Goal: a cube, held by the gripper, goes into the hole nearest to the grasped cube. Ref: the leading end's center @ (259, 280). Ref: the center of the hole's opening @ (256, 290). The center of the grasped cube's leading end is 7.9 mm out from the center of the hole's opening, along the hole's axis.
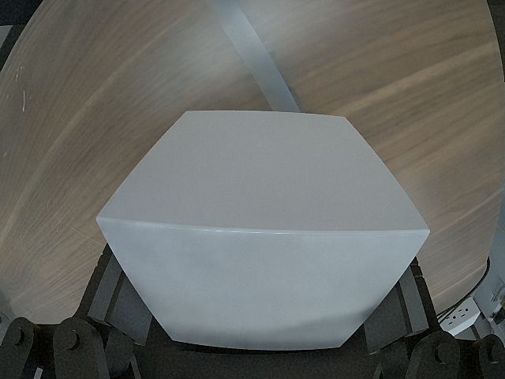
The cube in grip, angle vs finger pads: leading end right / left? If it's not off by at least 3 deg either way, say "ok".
ok
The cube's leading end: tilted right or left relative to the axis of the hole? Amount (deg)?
Left, 1 deg
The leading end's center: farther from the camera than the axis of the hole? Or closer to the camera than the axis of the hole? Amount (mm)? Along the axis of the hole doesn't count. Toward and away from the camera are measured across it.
Closer, 0.5 mm
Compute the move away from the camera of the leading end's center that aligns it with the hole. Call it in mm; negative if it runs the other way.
0.5
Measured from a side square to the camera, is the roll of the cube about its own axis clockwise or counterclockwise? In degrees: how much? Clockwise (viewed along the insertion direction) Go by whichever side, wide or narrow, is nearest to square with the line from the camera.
Counterclockwise, 1 deg
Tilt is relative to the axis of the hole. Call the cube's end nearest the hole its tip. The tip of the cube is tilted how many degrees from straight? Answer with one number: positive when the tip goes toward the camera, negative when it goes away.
-5°
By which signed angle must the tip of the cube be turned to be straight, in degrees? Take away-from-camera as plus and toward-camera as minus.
-5°
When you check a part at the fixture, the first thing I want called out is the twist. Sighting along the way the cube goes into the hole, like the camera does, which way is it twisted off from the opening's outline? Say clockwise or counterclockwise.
clockwise
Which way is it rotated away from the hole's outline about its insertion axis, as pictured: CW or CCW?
CW
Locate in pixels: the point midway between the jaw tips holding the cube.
(261, 237)
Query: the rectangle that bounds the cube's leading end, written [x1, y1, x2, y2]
[172, 227, 339, 347]
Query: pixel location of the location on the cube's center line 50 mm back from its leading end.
(264, 191)
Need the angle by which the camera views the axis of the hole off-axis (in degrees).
36 deg
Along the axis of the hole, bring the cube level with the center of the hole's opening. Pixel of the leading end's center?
(258, 290)
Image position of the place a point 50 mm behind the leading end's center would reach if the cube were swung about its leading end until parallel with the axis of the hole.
(262, 183)
